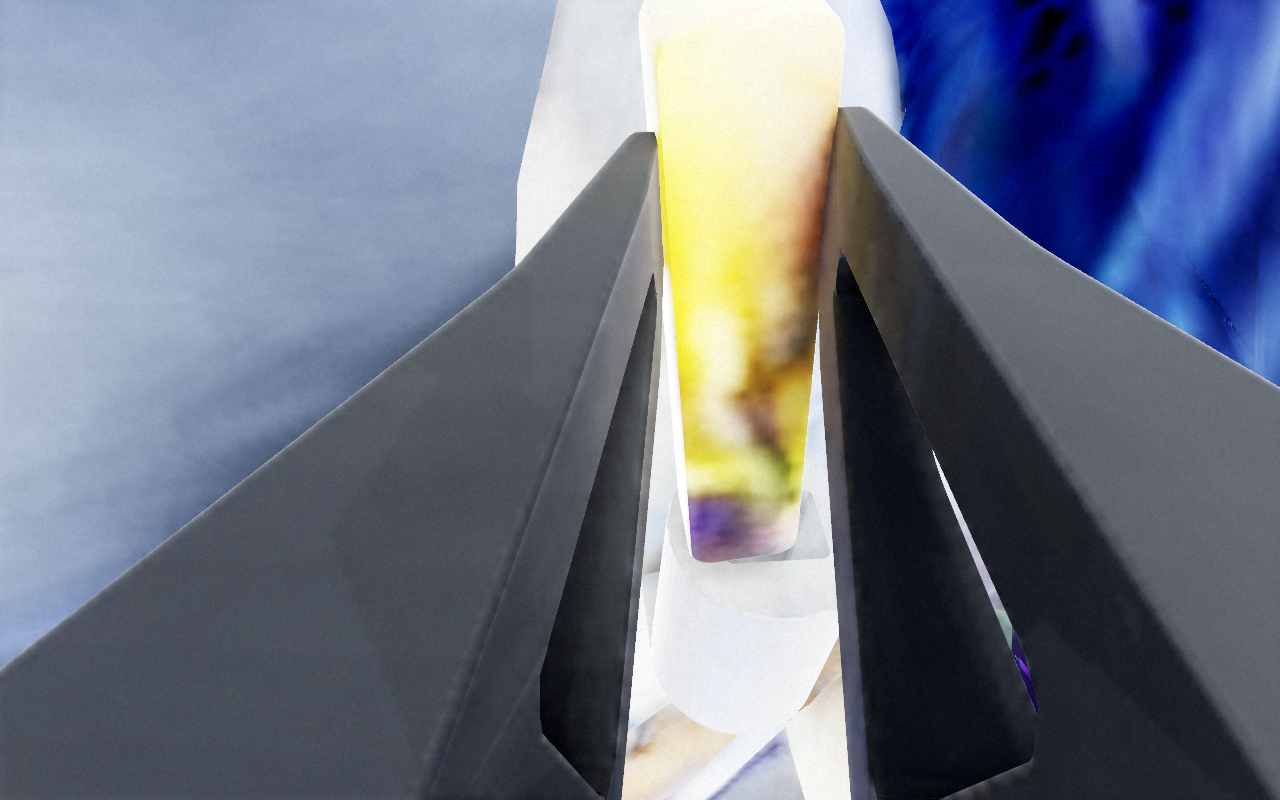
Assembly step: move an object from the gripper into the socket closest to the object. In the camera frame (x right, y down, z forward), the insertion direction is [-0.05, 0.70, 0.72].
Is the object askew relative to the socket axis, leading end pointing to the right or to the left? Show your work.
Leading end at (736,527)
50 mm back along its center line: (736,293)
If it were straight, that would be at (792,296)
The difference has a component of 54.5 px to the left
At about 8.0 px/mm, that's 54.5 / 8.0 = 6.8 mm
Its tail end leans asin(6.8 / 50) = 8° that way, so its leading end points to the right
So: right

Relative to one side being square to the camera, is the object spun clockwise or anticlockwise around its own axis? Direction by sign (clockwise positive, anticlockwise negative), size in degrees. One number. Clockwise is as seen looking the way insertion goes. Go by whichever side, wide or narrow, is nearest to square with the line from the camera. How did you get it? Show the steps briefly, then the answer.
Across its leading end, its midline runs from (689,533) to (782,520)
Square to the camera, that would run from (689,526) to (783,528)
So it's rolled about 11° anticlockwise
So: -11

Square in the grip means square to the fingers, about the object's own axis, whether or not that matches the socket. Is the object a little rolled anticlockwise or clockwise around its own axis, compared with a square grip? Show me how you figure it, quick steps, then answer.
Across its leading end, its midline runs from (689,533) to (782,520)
Square in the fingers, that would run from (689,526) to (783,527)
So it's rolled about 11° anticlockwise
So: anticlockwise

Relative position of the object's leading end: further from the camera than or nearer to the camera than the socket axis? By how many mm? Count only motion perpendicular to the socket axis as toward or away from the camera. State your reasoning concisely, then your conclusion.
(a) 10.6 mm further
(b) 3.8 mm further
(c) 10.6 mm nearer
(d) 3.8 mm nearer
Leading end at (736,527), socket at (770,525)
Gap along the axis ≈ 10.7 mm
Pushed straight in, it lands at (727,561)
Its miss has a component of 47.0 px nearer to the camera
Scale that way ≈ 4.43 px/mm
Offset = 47.0 / 4.43 = 10.6 mm
So: c

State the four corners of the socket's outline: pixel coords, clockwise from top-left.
(712,494), (810,489), (832,558), (726,564)

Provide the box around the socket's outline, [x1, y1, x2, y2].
[712, 489, 832, 564]

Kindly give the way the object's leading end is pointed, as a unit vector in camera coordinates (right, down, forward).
[0.09, 0.71, 0.70]

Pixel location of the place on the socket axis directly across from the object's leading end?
(780,490)
